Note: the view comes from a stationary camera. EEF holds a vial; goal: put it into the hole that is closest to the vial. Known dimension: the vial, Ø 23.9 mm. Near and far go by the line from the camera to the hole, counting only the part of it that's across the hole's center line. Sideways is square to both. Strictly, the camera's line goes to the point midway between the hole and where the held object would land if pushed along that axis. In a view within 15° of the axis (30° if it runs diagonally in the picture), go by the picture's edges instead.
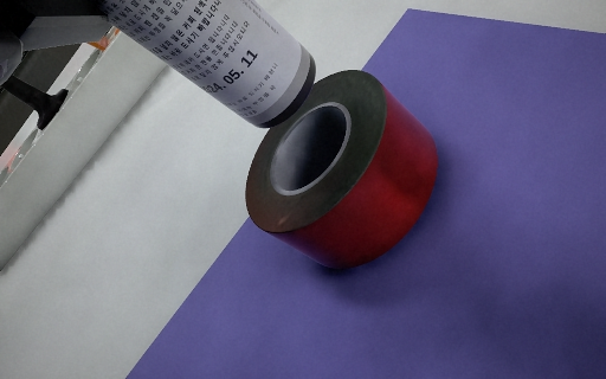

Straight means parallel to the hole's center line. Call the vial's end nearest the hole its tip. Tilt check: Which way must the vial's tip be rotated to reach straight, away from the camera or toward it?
The tip must be rotated 5° toward the camera.
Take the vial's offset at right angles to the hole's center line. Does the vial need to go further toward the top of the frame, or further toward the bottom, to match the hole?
Further toward the bottom
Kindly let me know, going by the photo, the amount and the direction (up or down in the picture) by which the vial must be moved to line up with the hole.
Down, 7.5 mm
